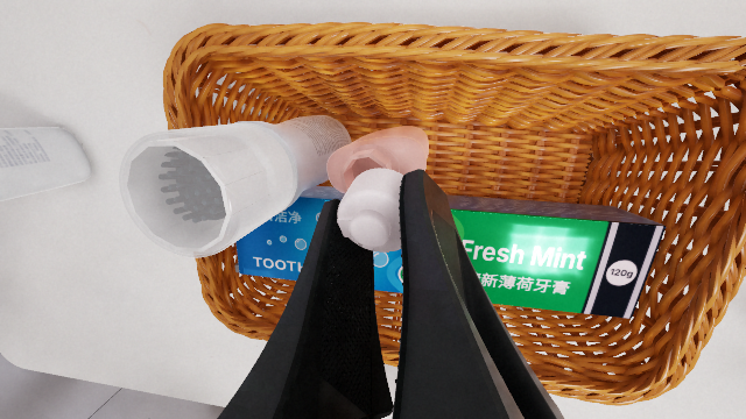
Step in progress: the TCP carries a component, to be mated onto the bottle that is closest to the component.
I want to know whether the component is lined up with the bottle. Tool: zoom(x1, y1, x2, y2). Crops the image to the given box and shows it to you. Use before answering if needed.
zoom(290, 90, 470, 270)
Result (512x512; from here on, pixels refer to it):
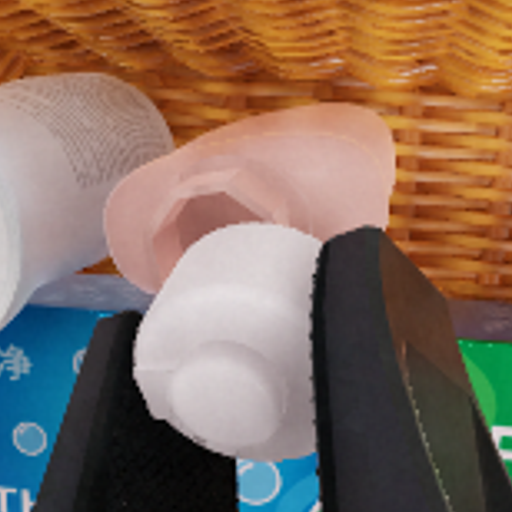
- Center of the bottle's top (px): (212, 252)
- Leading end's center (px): (271, 309)
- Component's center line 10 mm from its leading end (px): (250, 359)
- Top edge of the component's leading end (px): (263, 218)
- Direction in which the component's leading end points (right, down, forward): [0.27, -0.60, 0.75]
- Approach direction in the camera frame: [0.17, -0.32, 0.93]
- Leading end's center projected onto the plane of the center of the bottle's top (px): (283, 281)

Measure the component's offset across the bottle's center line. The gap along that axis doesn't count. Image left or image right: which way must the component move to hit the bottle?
Image left

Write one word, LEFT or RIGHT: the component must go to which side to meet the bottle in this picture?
LEFT

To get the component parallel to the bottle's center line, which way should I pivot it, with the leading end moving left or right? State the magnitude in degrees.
Left, 7°

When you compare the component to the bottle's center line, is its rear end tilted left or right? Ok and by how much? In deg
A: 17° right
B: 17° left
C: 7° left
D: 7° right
C

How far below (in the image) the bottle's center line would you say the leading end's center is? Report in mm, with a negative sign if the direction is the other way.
4

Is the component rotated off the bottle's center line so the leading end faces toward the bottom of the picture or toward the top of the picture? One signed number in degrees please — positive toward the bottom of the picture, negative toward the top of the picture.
-19

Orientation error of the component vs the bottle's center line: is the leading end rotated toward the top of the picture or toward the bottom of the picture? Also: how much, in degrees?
Up, 19°
